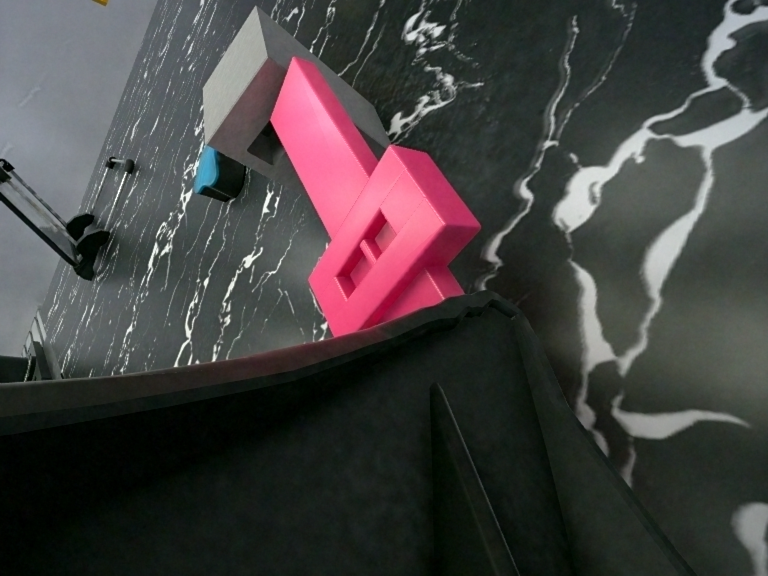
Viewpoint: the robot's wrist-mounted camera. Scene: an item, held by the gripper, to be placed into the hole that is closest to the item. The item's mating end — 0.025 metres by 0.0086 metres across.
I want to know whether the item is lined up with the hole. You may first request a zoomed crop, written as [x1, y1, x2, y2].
[140, 0, 520, 380]
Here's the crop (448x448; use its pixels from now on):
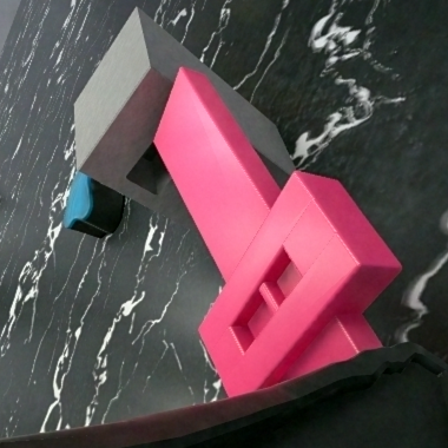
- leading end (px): x=178, y=109
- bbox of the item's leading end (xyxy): [152, 64, 206, 147]
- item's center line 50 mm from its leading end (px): x=242, y=220
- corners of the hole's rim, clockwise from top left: x=175, y=111, x=207, y=135, x=157, y=196, x=124, y=177
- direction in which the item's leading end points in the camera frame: [-0.44, -0.79, 0.43]
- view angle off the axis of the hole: 33°
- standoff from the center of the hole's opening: 0.40 cm
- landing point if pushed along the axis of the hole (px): x=176, y=102
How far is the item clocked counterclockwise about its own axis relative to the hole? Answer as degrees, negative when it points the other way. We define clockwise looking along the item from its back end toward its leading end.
+16
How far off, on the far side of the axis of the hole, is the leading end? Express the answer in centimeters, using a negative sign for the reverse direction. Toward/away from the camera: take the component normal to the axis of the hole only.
-1.78
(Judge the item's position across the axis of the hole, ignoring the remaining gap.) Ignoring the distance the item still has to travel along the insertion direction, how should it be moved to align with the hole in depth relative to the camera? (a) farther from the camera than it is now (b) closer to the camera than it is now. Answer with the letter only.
a
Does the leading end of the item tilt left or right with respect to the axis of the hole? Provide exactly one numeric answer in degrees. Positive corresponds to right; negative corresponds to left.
-10
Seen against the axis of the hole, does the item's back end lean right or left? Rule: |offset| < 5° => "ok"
right
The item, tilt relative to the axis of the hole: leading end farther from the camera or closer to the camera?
closer
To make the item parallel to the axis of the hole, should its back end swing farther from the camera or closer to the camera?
closer
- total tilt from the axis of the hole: 12°
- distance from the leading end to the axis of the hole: 1.93 cm
